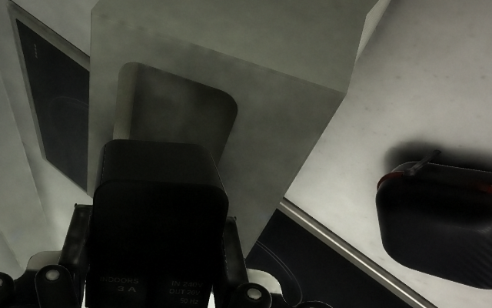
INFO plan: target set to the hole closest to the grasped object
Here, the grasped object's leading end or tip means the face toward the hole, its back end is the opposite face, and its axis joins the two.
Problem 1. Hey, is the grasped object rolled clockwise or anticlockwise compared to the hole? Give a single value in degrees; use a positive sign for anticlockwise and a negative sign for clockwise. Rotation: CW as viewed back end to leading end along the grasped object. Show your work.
Across its leading end, its midline runs from (96, 216) to (201, 222)
Matched to the hole, that would run from (96, 211) to (200, 227)
So it's rolled about 6° anticlockwise
Answer: 6
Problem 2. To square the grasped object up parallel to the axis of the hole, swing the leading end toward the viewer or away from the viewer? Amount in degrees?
30 degrees toward
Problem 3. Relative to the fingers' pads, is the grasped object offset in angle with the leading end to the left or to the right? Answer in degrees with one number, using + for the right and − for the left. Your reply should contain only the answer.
-4
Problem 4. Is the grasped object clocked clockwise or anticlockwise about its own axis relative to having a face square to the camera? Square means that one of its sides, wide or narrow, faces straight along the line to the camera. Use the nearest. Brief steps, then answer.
Across its leading end, its midline runs from (96, 216) to (201, 222)
Square to the camera, that would run from (96, 223) to (201, 215)
So it's rolled about 9° clockwise
Answer: clockwise
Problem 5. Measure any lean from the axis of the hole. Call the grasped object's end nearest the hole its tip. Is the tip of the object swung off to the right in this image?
No.
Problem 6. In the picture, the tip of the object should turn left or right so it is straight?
right
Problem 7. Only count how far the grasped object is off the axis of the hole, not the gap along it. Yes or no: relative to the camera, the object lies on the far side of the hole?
Yes
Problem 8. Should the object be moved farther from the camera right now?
No
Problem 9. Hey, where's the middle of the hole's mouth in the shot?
(164, 145)
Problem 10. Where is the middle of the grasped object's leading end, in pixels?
(148, 219)
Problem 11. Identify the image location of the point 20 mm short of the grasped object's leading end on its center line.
(150, 243)
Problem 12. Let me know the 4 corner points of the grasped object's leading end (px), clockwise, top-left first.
(100, 136), (215, 144), (189, 288), (93, 282)
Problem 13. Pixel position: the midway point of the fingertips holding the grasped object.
(153, 225)
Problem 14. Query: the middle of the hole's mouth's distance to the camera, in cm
21.4 cm
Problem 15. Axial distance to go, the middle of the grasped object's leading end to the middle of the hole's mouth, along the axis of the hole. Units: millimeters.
23.8 mm
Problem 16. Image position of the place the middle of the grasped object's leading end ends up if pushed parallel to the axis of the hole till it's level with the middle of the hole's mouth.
(167, 182)
